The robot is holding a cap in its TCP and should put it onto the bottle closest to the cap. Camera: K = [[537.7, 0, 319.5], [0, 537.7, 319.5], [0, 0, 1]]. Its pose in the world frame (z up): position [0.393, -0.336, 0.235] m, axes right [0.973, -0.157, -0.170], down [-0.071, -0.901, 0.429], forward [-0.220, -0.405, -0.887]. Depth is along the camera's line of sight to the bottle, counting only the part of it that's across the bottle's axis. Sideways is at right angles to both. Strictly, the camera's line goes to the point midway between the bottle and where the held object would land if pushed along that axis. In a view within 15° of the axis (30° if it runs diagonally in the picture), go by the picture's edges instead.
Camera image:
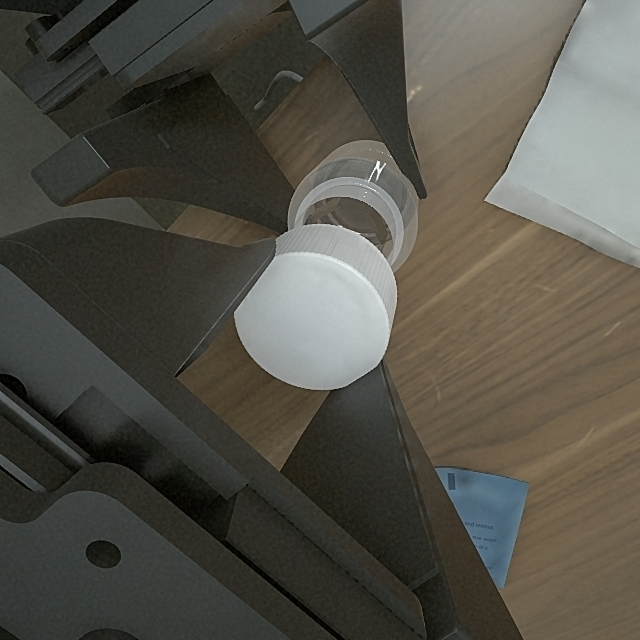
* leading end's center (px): [325, 291]
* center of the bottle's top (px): [342, 246]
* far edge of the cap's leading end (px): [302, 345]
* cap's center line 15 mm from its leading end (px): [312, 320]
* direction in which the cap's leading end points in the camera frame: [0.21, -0.50, 0.84]
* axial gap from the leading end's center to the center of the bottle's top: 32.1 mm
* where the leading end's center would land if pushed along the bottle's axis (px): [341, 252]
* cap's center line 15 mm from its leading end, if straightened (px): [314, 316]
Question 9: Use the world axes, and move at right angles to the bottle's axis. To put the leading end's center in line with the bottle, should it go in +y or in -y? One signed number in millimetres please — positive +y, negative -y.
1.9
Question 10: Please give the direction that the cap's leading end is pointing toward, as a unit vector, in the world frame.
[0.06, 0.07, -1.00]
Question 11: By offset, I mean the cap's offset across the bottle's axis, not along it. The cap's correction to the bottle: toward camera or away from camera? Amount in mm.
Toward camera, 1.9 mm.
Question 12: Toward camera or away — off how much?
1.9 mm away from the camera.
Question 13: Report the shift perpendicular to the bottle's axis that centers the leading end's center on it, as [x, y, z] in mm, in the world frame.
[0.4, 1.9, 0.0]
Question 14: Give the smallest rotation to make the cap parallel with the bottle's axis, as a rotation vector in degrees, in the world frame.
[-4, 3, 0]
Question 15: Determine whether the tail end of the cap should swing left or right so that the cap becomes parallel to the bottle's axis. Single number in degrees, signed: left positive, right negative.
-1
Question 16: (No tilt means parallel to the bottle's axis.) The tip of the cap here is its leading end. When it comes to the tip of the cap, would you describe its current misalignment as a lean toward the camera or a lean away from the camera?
Toward
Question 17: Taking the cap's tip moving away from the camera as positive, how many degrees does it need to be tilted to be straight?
5°
